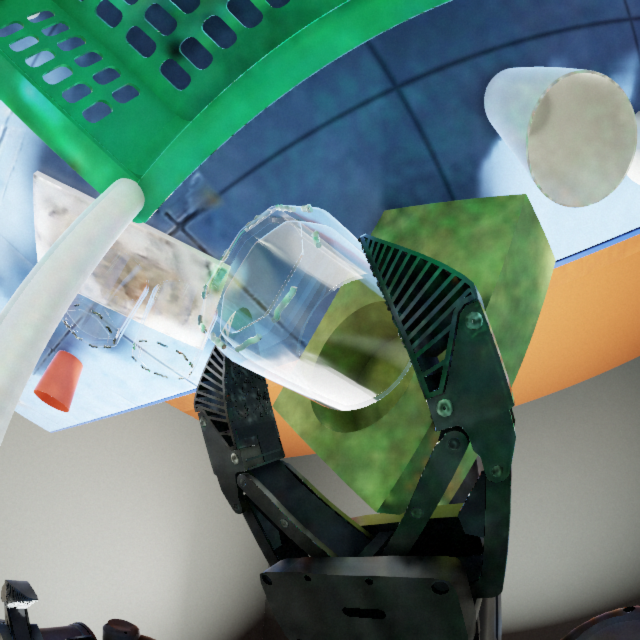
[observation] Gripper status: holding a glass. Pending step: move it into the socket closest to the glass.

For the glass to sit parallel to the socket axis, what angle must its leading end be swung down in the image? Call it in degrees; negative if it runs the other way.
0
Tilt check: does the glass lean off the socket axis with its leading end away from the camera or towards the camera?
Away
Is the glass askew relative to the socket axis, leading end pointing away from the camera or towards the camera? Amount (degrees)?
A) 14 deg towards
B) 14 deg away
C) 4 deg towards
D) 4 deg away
B
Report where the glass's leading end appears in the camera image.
[352, 338]
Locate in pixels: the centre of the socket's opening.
[358, 362]
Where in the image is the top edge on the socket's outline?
[396, 302]
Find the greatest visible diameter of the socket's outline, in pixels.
144
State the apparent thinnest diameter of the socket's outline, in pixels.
92
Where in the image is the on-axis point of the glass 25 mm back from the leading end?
[322, 318]
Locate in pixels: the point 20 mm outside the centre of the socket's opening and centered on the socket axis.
[331, 346]
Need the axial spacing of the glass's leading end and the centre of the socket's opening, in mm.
12.2
